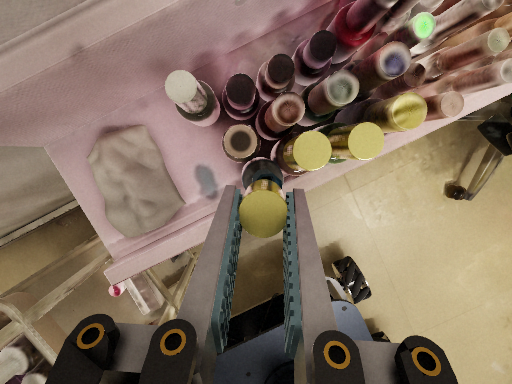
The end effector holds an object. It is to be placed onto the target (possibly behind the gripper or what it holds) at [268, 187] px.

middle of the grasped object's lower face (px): [263, 198]
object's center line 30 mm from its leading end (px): [263, 211]
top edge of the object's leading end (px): [264, 179]
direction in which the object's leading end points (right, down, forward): [0.04, -0.16, 0.99]
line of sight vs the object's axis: 11°
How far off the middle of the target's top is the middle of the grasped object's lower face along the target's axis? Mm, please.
Unclear when looking along the axis: probably 0 to 9 mm. A look from the side would settle it.
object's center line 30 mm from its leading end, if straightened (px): [269, 211]
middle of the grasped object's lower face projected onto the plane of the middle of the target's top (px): [263, 197]
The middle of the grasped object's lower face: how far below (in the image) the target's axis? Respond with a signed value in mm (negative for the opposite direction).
5.4
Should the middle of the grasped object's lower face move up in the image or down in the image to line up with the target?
up
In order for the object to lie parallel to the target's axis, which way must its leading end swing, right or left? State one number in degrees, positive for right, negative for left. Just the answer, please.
-5
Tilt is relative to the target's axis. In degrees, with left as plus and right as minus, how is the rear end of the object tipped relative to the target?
+5°
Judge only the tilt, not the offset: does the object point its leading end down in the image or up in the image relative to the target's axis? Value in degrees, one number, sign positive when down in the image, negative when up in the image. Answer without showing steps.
0
